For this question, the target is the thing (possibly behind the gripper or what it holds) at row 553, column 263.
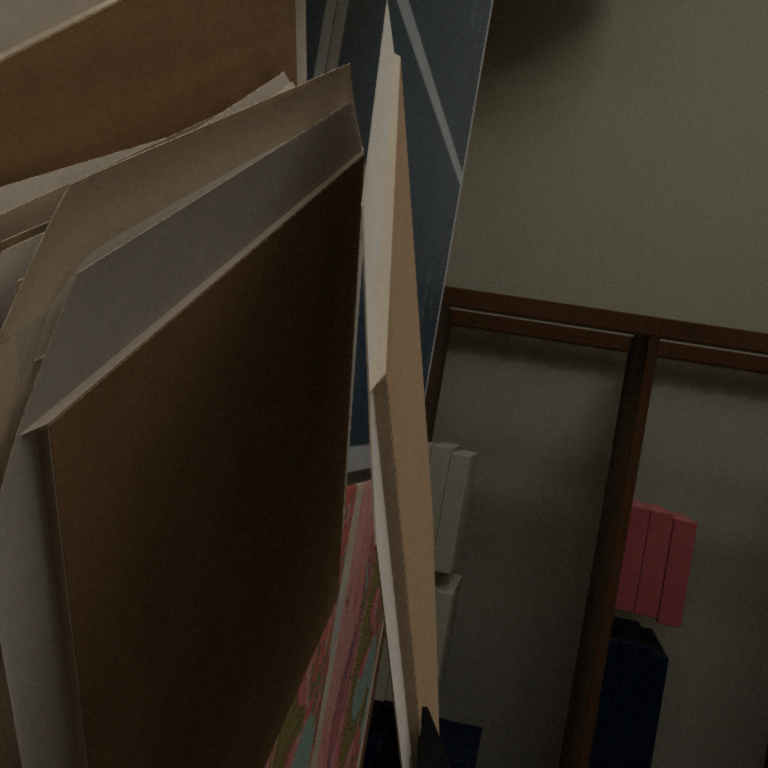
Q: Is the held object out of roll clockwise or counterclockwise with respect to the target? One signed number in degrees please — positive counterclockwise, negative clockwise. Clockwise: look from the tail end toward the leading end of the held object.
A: 6
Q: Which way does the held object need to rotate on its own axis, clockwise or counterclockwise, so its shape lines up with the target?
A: Clockwise
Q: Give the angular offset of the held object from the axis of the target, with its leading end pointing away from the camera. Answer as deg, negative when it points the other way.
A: -4
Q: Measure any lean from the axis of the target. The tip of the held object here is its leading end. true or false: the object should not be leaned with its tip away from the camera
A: false
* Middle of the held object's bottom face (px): (411, 482)
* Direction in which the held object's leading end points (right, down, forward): [-1.00, 0.06, 0.07]
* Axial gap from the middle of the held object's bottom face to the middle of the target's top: 0.0366 m
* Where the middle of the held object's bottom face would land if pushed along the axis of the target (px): (280, 458)
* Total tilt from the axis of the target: 14°
